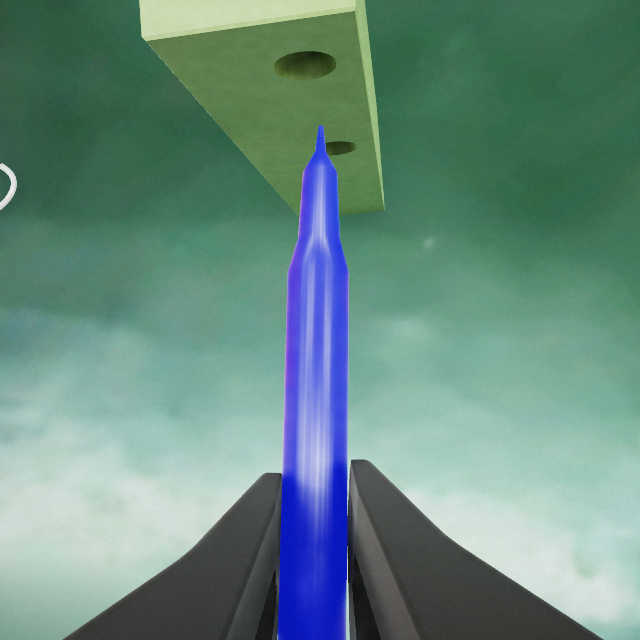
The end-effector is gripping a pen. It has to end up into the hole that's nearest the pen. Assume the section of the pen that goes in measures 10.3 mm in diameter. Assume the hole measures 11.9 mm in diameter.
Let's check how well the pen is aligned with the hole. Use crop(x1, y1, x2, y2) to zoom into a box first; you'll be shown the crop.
crop(90, 0, 460, 370)
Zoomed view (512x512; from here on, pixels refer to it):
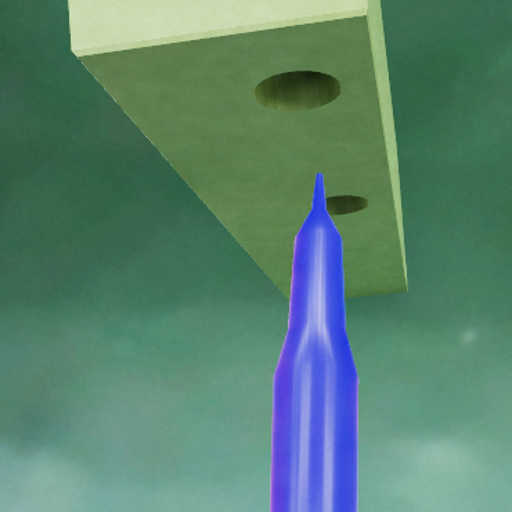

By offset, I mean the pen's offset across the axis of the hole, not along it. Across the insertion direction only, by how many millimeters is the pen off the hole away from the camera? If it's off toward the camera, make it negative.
-5 mm

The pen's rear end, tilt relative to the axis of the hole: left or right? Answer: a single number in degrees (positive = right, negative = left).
-5

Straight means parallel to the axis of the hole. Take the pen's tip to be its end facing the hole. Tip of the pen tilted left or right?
Right

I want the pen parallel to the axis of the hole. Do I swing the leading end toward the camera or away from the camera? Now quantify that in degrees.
9 degrees toward

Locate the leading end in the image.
x=319, y=174

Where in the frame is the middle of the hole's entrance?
x=297, y=91

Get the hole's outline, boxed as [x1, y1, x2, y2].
[253, 70, 342, 110]

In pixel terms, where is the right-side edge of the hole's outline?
x=342, y=88

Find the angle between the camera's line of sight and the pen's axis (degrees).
61

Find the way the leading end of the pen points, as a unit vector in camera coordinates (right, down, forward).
[0.02, -0.98, 0.20]

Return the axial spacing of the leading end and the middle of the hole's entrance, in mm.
13

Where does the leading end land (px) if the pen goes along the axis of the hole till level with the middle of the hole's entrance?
x=312, y=73

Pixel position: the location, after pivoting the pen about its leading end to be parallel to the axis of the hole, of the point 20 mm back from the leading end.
x=331, y=329

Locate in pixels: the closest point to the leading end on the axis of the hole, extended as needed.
x=304, y=188
